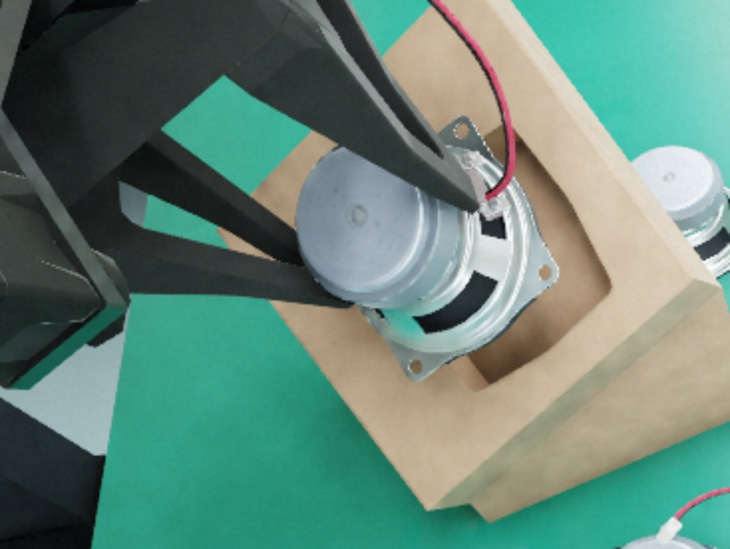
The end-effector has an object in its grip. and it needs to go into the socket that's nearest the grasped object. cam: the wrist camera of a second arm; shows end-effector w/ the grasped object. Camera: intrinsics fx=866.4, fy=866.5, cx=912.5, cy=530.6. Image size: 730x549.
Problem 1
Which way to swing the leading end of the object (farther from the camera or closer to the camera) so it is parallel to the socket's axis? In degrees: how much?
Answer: farther, 2 degrees
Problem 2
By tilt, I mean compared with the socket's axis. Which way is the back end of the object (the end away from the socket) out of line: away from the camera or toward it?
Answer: Away from the camera
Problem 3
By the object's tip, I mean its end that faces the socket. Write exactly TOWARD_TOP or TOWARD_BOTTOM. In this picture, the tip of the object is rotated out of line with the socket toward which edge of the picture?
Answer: TOWARD_BOTTOM
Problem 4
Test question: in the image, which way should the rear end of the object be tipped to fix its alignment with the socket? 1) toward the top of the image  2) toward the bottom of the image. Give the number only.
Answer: 2
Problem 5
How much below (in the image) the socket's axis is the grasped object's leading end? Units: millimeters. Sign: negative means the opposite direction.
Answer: 1
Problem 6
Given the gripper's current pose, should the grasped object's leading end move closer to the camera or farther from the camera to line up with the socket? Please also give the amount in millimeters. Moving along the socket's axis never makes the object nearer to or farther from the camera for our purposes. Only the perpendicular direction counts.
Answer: closer, 3 mm
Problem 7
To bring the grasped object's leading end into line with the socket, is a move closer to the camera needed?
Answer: yes
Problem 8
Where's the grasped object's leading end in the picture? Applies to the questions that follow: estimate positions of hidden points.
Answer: (445, 252)
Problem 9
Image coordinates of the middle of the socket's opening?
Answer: (490, 261)
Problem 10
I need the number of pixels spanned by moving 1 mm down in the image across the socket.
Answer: 3.0
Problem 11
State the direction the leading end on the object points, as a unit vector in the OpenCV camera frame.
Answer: [0.17, -0.03, 0.99]
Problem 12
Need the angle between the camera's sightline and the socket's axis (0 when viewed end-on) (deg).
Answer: 35 degrees
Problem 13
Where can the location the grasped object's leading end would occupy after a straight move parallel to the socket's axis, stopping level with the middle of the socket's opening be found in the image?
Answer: (480, 261)
